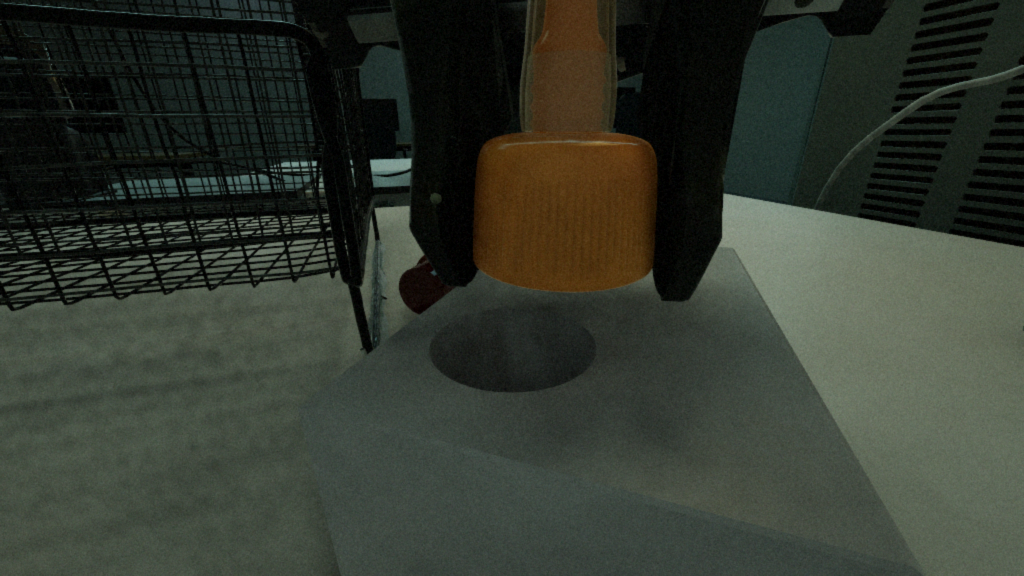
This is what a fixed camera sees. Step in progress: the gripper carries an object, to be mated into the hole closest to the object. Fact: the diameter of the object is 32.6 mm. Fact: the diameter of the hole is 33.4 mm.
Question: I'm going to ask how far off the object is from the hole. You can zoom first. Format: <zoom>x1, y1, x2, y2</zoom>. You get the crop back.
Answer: <zoom>270, 0, 820, 550</zoom>
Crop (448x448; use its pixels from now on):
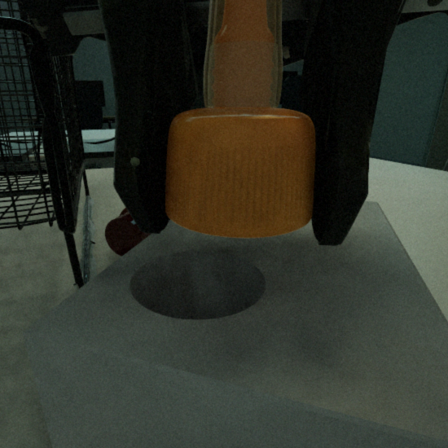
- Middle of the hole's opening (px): [197, 278]
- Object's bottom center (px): [236, 210]
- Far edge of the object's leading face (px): [233, 191]
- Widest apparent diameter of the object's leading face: 146 px
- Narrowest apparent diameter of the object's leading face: 47 px
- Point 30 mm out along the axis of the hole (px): [196, 156]
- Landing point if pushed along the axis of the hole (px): [234, 278]
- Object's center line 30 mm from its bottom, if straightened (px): [242, 63]
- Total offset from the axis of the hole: 9.2 mm
